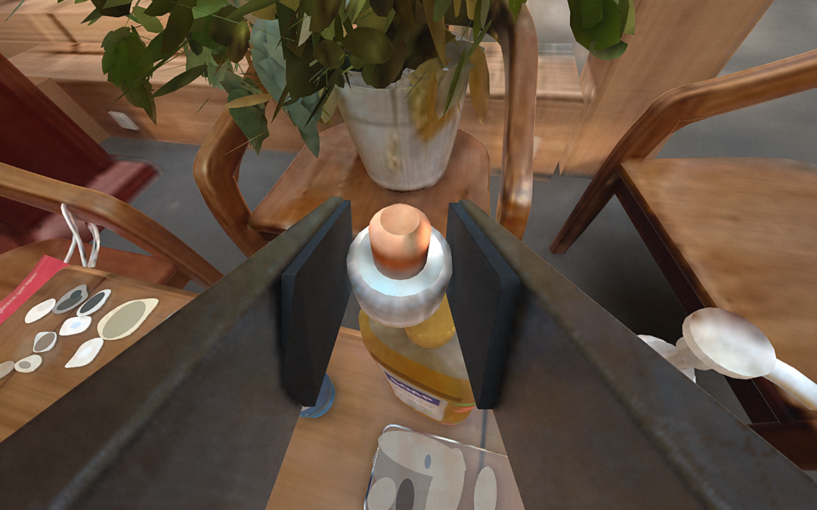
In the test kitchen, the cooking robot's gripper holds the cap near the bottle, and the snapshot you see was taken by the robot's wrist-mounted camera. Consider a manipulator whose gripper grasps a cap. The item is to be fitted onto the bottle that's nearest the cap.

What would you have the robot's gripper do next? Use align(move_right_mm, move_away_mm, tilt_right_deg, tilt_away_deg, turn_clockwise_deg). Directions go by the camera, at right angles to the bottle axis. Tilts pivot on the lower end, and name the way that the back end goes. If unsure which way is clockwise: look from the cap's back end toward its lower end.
align(10.6, 2.3, -5, 5, 0)
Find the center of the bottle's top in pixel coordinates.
[430, 308]
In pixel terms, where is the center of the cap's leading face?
[400, 283]
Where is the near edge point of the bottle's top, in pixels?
[433, 337]
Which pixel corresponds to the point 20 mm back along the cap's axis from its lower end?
[400, 253]
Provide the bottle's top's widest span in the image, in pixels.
58
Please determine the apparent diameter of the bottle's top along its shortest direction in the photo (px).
54
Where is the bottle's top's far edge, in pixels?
[427, 283]
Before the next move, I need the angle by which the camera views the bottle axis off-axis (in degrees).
24
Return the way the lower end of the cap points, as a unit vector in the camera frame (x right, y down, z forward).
[-0.03, 0.50, 0.86]
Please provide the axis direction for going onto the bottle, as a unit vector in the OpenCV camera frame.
[0.06, 0.57, 0.82]
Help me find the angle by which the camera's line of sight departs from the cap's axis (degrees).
24
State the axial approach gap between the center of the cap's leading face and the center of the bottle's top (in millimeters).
28.7
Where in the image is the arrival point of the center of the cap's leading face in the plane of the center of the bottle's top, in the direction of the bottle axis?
[406, 315]
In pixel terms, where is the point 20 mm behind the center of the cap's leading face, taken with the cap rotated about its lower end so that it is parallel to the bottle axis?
[394, 249]
